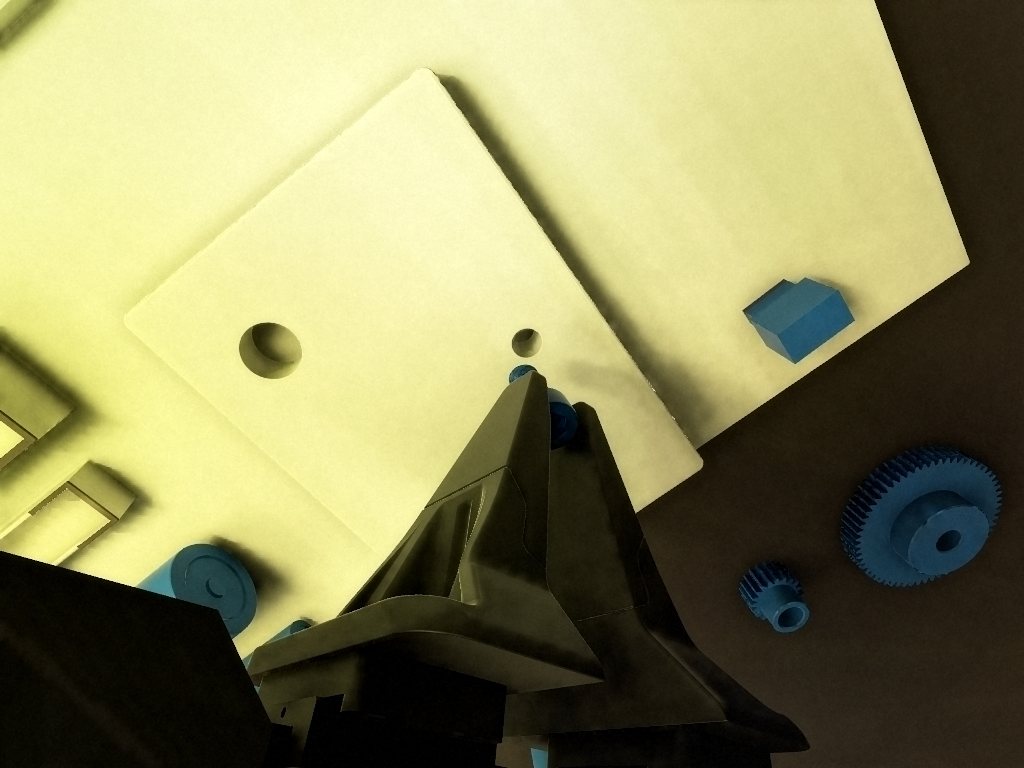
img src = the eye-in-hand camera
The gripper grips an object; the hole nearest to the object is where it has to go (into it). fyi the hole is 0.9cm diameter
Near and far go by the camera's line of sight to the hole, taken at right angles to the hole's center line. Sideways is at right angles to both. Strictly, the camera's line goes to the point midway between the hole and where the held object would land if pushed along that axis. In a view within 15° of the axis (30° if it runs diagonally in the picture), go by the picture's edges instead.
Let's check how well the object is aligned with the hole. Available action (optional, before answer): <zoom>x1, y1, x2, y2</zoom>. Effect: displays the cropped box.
<zoom>460, 300, 560, 400</zoom>
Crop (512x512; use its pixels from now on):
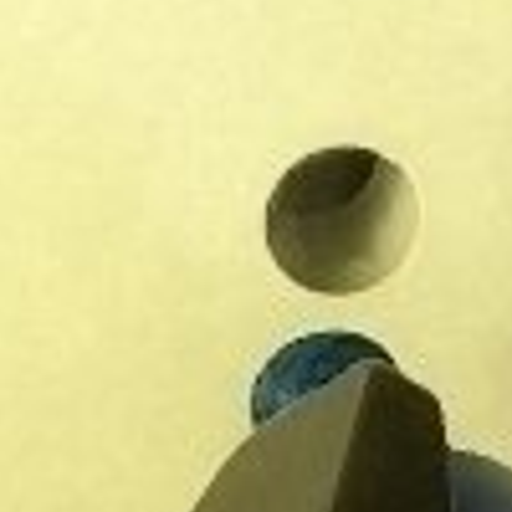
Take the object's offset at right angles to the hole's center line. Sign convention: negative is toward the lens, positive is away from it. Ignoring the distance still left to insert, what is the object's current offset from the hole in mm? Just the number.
1.8
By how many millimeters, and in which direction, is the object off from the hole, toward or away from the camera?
1.8 mm away from the camera
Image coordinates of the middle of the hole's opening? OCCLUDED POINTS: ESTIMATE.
[343, 221]
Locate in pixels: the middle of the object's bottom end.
[324, 396]
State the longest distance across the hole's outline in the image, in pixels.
155 px
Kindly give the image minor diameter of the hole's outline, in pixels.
144 px
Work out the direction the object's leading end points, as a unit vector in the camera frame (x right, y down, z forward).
[-0.22, -0.41, 0.88]
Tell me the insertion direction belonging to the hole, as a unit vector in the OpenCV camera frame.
[-0.13, -0.39, 0.91]
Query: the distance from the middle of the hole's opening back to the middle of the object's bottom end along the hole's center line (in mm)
17.7 mm
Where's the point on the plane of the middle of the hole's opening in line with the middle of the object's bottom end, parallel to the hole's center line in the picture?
[278, 282]
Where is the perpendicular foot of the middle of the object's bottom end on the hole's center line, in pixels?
[395, 330]
